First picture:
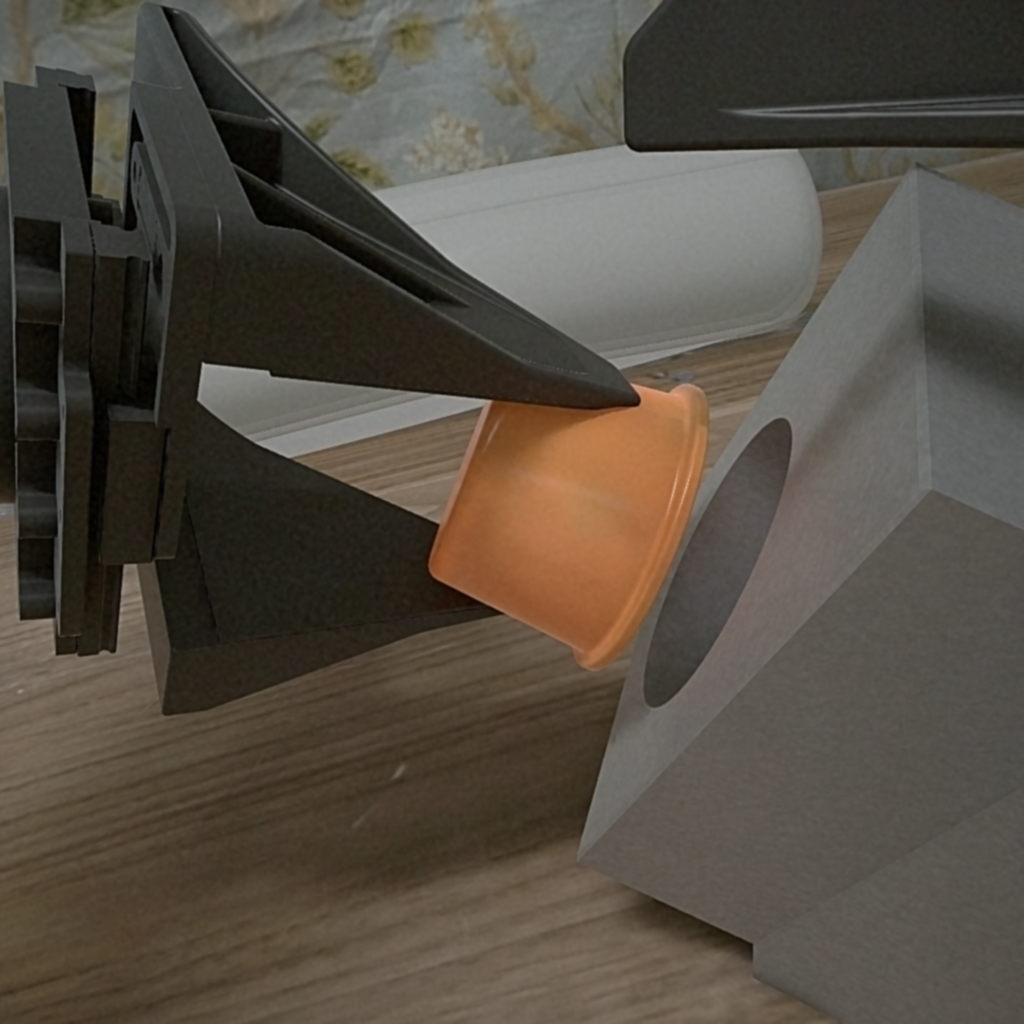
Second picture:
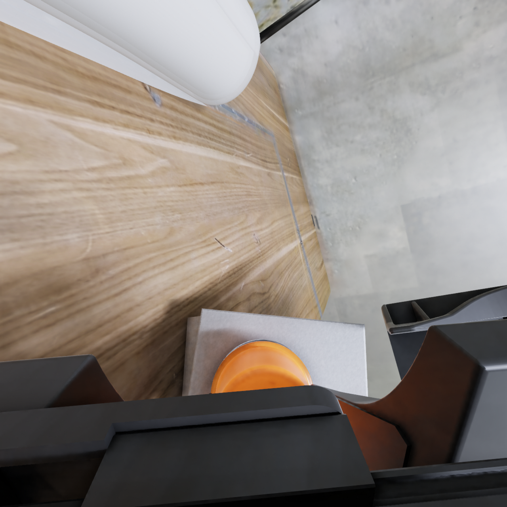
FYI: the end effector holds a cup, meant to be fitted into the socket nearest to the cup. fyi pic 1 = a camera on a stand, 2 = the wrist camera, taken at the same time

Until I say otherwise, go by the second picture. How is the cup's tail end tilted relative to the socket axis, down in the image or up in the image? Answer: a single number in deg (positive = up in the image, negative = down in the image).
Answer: -8

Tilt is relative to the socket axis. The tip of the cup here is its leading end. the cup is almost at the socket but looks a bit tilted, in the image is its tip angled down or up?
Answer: its tip is angled up.

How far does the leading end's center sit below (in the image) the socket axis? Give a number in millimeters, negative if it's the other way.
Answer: 0

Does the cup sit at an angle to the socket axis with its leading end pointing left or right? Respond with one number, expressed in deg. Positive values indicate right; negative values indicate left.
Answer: -1

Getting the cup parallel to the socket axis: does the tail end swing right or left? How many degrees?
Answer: 1° left
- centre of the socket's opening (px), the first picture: (711,561)
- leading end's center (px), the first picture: (639,527)
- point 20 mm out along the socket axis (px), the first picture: (623,521)
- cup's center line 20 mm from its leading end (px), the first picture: (550,494)
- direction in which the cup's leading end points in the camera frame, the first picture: [0.93, 0.34, 0.10]
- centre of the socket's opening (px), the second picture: (261,390)
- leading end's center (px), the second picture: (262,394)
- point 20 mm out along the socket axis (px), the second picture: (262,396)
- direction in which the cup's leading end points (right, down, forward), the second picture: [-0.01, 0.20, 0.98]
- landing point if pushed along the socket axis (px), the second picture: (261,390)
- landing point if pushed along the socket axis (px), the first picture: (711,560)
